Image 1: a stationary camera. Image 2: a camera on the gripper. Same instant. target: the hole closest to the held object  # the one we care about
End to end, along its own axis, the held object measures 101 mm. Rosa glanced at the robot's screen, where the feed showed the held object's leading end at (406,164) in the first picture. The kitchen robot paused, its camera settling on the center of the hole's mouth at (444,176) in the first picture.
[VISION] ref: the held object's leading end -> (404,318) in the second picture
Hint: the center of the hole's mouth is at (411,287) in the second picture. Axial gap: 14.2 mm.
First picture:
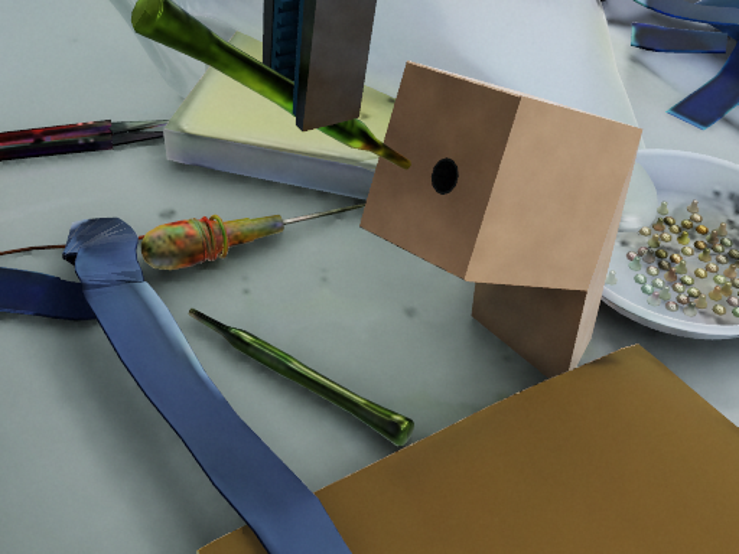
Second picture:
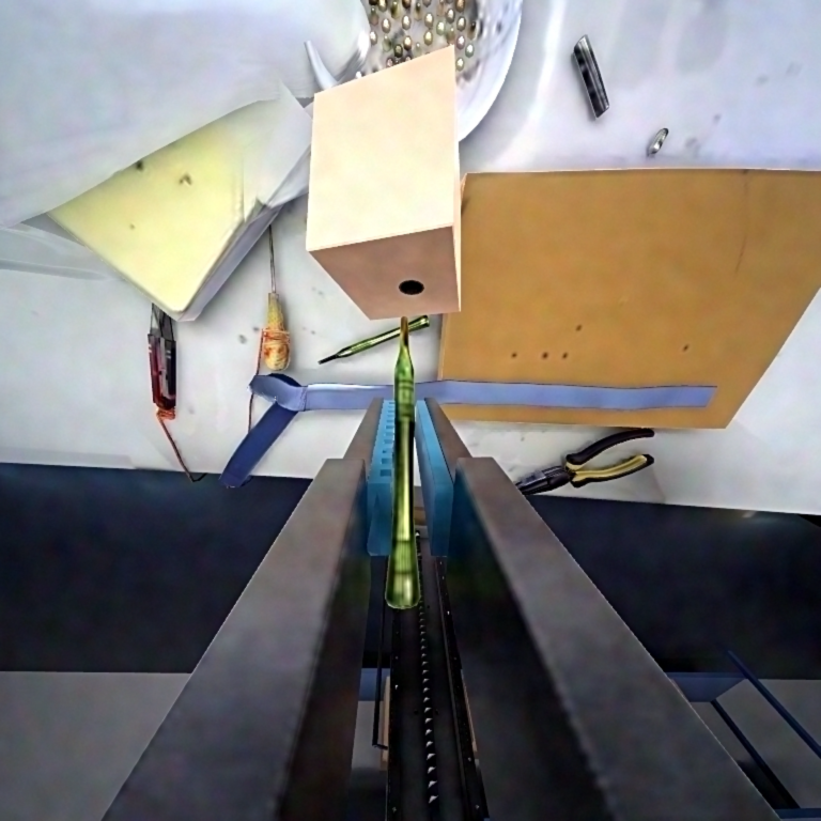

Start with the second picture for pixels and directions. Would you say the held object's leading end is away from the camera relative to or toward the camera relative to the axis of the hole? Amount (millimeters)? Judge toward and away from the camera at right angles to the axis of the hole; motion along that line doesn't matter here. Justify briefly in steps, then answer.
The second picture: leading end at (404,318), hole at (411,287)
The first picture: leading end at (406,164), hole at (444,176)
Let g be the gap along the axis, d the offset away from the second picture's camera, and s the offset to the right in the second picture
s ≈ -2.8 mm
In the second picture it looks 12.0 mm out along the axis: 0.85 g + 0.52 d + 0.01 s = 12.0
In the first picture it looks -1.4 mm across the axis (down is positive): 0.91 d + 0.4 s = -1.4
Solving: g = 14.3 mm, d = -0.3 mm
Answer: Toward, 0.3 mm
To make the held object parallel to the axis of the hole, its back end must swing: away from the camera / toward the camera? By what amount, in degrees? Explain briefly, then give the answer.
If it were straight, the held object would be seen about 65° from end-on
It's seen about 50° from end-on
Its back end leans 65 - 50 = 15° toward the camera, so its leading end points away from the camera
Answer: Away, 15 degrees
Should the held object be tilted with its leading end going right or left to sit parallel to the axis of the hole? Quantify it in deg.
Right, 1 degree
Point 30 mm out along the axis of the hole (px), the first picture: (371,163)
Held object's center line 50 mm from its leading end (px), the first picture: (296,99)
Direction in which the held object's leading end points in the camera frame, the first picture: [0.59, 0.25, 0.77]
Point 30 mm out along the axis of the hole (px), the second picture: (410,355)
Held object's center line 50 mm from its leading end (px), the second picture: (403,432)
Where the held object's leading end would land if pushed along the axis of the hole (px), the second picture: (405,287)
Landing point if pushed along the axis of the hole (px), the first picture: (439,170)
